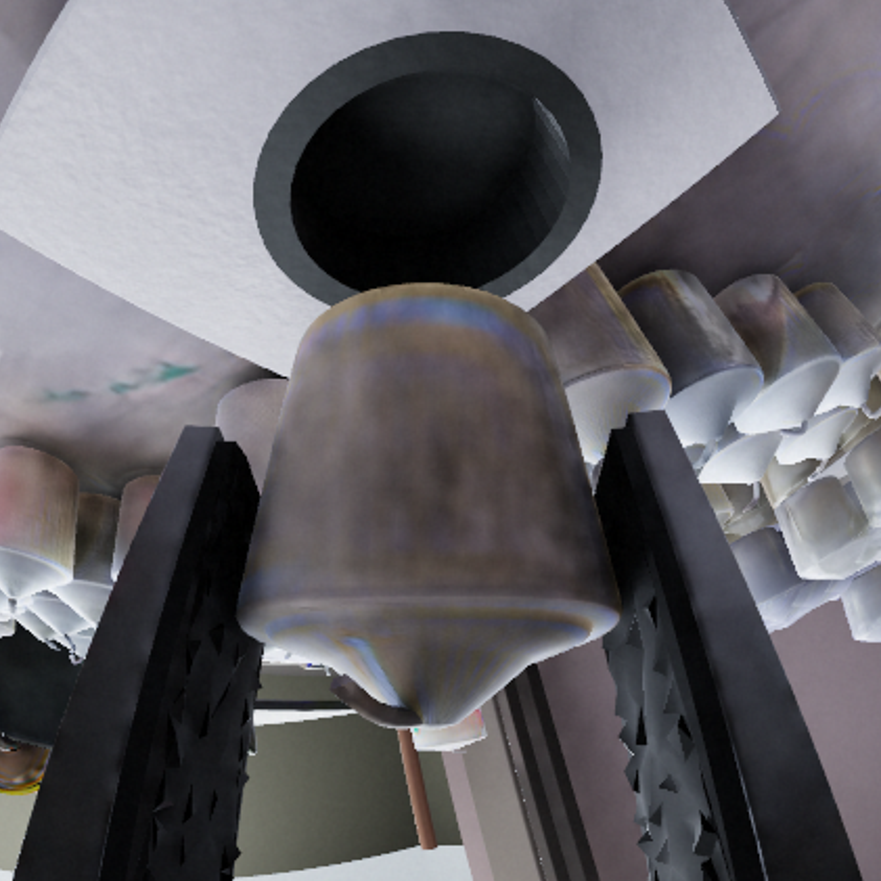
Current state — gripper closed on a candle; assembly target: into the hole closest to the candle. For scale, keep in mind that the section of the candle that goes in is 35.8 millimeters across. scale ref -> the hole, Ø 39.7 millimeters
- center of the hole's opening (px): [435, 201]
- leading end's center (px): [424, 363]
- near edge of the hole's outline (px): [407, 74]
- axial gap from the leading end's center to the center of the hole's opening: 16.5 mm
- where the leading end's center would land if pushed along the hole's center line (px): [406, 277]
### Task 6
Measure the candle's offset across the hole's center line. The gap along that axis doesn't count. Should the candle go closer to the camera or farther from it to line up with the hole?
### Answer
Closer
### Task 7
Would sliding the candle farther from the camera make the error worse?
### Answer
Yes
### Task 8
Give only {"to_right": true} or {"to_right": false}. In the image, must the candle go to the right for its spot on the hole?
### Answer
{"to_right": true}
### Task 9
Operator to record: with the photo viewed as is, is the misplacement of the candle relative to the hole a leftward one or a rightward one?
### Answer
Leftward
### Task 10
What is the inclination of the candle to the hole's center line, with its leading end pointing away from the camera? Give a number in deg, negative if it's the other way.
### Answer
3
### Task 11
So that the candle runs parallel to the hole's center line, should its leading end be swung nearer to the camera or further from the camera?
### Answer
nearer
